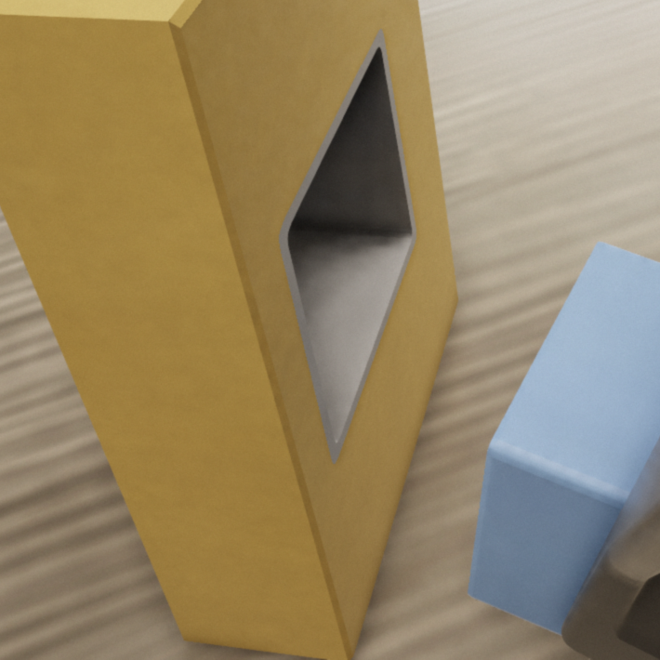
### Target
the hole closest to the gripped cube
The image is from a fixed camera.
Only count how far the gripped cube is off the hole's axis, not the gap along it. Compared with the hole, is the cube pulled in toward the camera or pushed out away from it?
Pulled in
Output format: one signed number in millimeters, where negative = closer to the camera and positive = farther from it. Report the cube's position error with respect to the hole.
-6.9
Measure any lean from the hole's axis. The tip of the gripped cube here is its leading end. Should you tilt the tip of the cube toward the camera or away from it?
toward
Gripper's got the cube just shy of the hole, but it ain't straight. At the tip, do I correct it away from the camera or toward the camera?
Toward
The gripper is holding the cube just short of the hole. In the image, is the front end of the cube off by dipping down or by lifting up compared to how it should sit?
up
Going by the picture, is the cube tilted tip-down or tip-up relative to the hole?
tip-up
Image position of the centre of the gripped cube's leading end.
[534, 412]
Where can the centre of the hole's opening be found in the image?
[360, 235]
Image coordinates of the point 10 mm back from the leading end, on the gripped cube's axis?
[620, 449]
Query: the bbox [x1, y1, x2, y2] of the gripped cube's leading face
[465, 233, 600, 599]
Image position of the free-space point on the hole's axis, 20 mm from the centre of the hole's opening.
[522, 247]
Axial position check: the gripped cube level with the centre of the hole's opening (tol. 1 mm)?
no
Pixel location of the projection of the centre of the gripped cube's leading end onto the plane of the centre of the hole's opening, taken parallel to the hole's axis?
[323, 392]
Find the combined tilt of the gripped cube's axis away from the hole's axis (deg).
17°
